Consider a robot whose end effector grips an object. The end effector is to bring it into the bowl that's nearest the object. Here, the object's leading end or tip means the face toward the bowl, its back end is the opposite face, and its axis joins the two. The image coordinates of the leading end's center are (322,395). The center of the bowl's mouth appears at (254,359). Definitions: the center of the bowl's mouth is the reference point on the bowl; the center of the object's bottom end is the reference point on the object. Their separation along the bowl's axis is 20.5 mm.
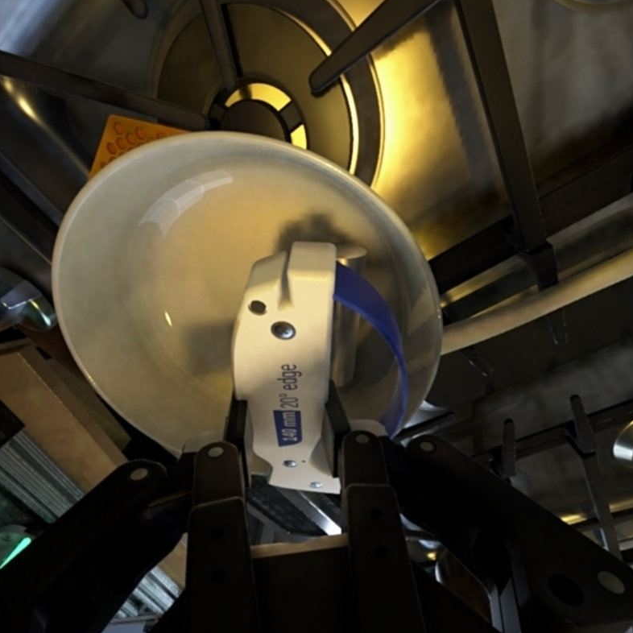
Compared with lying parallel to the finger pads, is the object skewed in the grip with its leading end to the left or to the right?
Right

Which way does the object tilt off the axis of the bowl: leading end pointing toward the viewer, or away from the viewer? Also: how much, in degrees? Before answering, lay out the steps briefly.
If it were straight, the object would be seen about 39° from end-on
It's seen about 53° from end-on
Its back end leans 53 - 39 = 14° away from the viewer, so its leading end points toward the viewer
=> 14° toward

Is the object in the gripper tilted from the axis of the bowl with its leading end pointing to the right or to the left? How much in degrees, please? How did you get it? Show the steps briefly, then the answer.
Leading end at (322,395)
10 mm back along its center line: (321,413)
If it were straight, that would be at (321,410)
The difference has a component of 1.2 px to the right
At about 2.35 px/mm, that's 1.2 / 2.35 = 0.5 mm
Its back end leans asin(0.5 / 10) = 3° that way, so its leading end points to the left
=> 3° left
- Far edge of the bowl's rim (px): (239,470)
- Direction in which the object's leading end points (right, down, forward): [0.03, -0.78, 0.63]
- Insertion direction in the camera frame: [0.01, -0.60, 0.80]
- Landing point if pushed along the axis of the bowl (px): (324,369)
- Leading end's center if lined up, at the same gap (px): (245,385)
